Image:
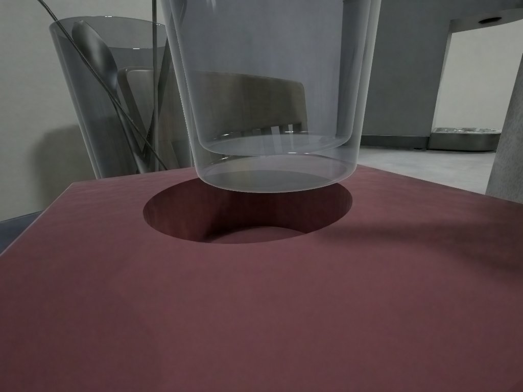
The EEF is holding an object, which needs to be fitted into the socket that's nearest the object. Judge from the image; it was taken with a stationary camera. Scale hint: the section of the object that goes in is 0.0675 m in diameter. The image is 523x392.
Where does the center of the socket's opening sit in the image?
(249, 193)
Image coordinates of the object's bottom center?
(275, 168)
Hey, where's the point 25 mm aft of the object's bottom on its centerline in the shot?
(272, 106)
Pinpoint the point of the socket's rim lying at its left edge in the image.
(151, 197)
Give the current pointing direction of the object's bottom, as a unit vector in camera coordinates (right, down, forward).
[0.05, 0.94, 0.35]
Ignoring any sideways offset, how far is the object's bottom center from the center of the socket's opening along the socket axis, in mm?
3.5 mm
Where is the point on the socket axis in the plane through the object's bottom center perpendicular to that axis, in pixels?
(248, 184)
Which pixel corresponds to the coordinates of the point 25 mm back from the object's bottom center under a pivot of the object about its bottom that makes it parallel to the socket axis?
(273, 106)
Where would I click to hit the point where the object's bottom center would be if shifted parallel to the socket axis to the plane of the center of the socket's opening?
(275, 176)
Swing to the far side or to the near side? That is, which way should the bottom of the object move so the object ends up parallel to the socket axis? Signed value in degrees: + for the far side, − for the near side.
-1.0
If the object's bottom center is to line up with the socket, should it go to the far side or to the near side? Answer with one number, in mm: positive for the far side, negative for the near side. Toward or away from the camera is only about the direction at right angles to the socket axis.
-20.7
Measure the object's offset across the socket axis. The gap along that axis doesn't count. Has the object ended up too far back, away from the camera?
Yes
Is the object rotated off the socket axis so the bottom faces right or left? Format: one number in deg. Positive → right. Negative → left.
0.5
